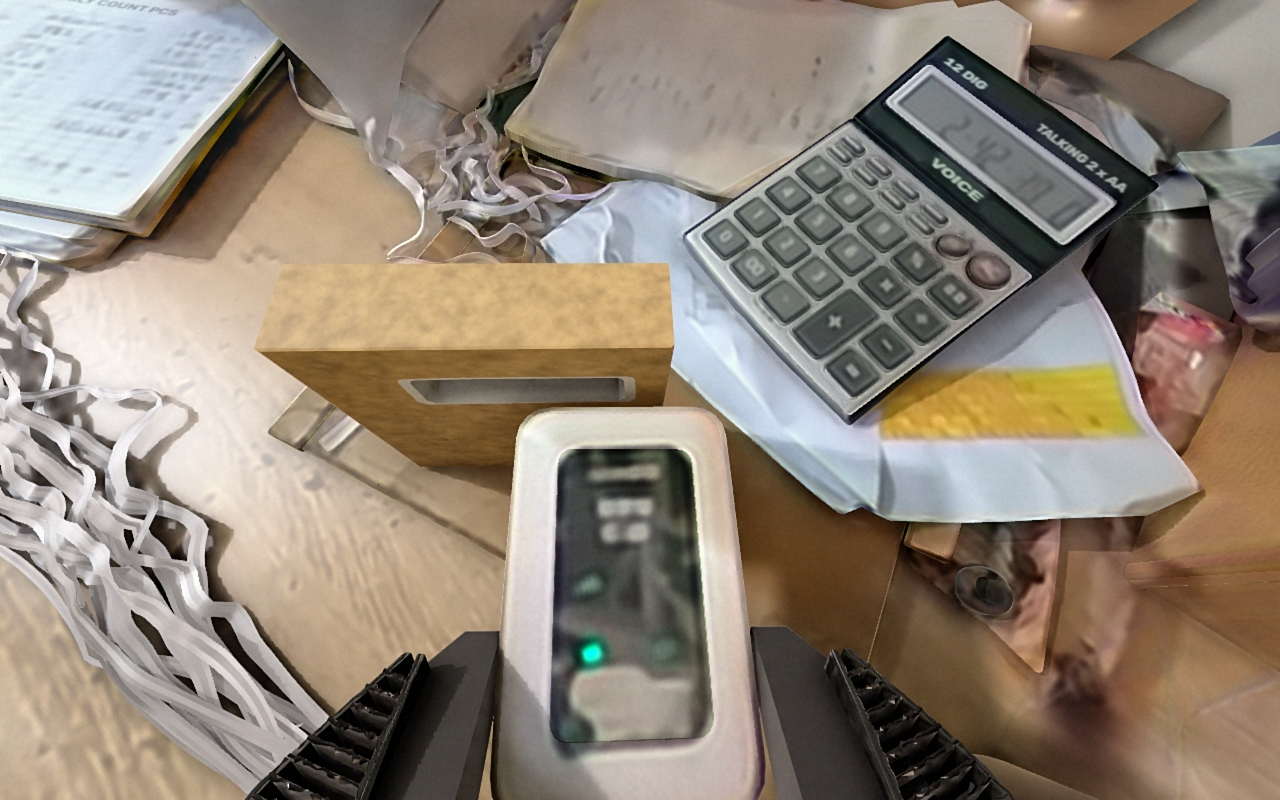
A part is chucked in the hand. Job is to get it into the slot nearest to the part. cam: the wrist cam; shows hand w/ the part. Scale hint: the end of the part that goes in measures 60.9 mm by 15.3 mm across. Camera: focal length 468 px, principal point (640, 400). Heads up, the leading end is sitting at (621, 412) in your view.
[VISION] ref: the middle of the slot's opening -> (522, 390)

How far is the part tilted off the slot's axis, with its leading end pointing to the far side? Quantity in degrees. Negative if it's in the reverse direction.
-2
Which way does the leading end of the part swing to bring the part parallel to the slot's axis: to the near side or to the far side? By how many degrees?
2° to the far side
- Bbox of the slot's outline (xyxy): [407, 377, 625, 403]
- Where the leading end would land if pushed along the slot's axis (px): (621, 393)
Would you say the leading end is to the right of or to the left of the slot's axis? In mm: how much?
30 mm right
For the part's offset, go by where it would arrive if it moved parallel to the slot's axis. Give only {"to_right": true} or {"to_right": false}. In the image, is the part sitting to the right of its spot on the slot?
{"to_right": true}
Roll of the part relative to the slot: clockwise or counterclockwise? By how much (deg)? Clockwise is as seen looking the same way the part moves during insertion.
0°
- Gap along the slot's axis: 6 mm
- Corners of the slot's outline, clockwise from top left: (407, 379), (625, 377), (625, 400), (429, 403)
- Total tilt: 2°
